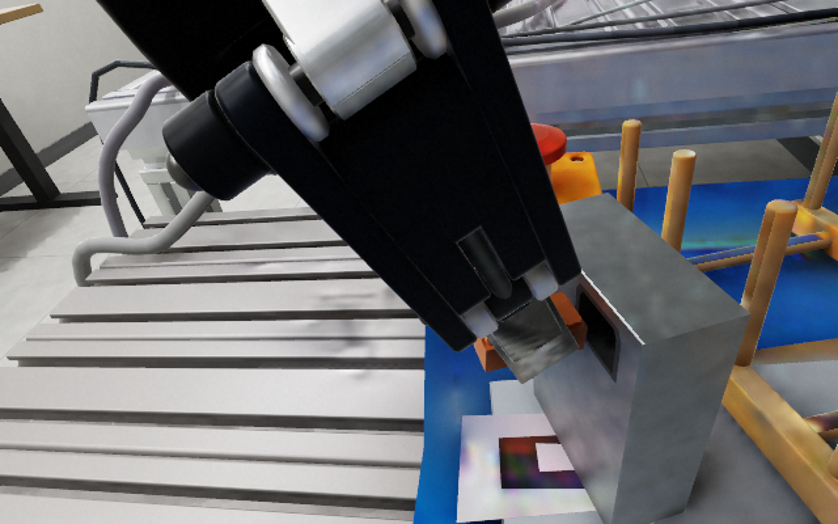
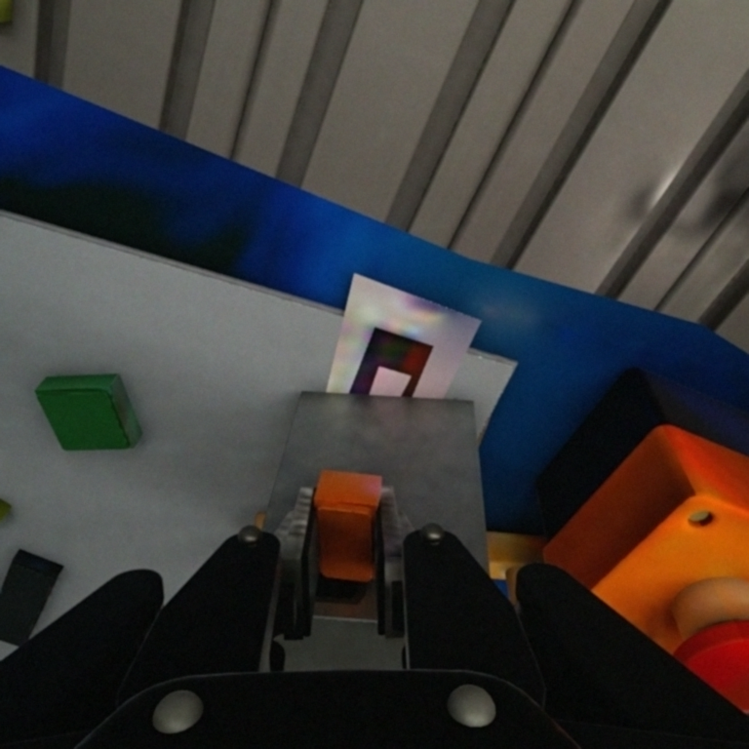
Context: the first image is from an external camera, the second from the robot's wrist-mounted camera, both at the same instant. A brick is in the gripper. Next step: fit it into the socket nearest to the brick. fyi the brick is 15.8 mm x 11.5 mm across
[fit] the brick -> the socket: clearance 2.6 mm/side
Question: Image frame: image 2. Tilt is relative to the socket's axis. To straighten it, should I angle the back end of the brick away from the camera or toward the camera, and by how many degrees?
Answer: Away from the camera, 4 degrees

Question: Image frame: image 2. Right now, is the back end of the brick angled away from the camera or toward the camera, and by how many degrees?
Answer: Toward the camera, 4 degrees

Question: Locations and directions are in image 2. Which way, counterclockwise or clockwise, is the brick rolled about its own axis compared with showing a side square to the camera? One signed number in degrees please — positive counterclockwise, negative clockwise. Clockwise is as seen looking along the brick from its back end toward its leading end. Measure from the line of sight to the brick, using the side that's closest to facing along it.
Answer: -11

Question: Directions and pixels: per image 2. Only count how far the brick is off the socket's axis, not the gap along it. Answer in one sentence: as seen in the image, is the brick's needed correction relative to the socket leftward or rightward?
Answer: Its needed correction is leftward.

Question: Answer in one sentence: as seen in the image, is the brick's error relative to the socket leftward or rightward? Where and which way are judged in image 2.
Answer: Its error is rightward.

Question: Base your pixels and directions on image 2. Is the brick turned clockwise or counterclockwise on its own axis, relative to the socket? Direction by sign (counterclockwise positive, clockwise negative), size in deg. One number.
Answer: -3

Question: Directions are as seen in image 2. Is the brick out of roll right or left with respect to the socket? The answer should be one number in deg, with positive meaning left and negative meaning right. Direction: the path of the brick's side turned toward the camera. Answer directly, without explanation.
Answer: 3
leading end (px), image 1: (574, 318)
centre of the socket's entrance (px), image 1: (595, 329)
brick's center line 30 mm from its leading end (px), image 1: (482, 338)
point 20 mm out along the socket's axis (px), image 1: (532, 347)
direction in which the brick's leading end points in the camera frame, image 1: [0.97, -0.19, 0.14]
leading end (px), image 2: (349, 564)
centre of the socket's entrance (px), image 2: (323, 571)
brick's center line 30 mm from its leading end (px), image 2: (347, 494)
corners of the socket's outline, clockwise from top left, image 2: (292, 545), (362, 550), (357, 599), (281, 593)
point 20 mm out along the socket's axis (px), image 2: (321, 523)
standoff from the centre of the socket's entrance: 2.9 mm
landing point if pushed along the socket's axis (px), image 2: (349, 571)
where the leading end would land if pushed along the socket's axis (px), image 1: (583, 315)

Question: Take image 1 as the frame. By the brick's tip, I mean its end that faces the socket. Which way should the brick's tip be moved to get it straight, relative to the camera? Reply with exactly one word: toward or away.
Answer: toward
